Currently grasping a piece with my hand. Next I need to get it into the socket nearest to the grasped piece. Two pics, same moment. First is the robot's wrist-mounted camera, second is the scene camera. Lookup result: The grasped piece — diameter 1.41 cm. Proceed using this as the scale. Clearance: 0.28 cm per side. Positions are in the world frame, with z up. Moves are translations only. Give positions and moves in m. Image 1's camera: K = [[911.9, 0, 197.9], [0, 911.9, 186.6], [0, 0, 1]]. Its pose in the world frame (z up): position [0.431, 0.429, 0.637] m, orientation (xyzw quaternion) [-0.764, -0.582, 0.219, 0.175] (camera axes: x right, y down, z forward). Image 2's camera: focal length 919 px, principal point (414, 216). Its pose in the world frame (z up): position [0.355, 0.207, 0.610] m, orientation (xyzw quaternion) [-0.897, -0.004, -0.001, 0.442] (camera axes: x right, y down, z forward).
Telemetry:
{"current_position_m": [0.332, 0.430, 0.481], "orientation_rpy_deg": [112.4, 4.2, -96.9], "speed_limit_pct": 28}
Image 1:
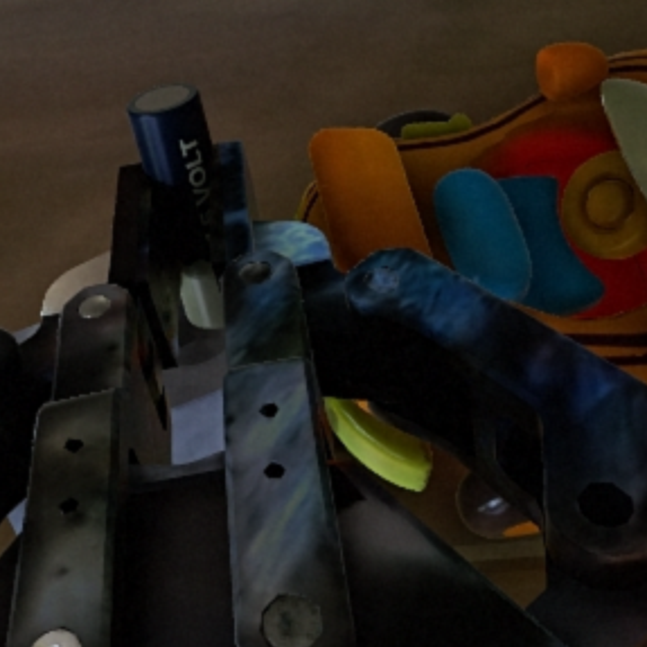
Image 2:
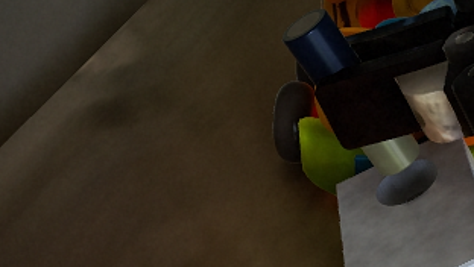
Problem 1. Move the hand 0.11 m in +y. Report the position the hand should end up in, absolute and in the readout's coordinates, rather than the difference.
[0.332, 0.540, 0.481]
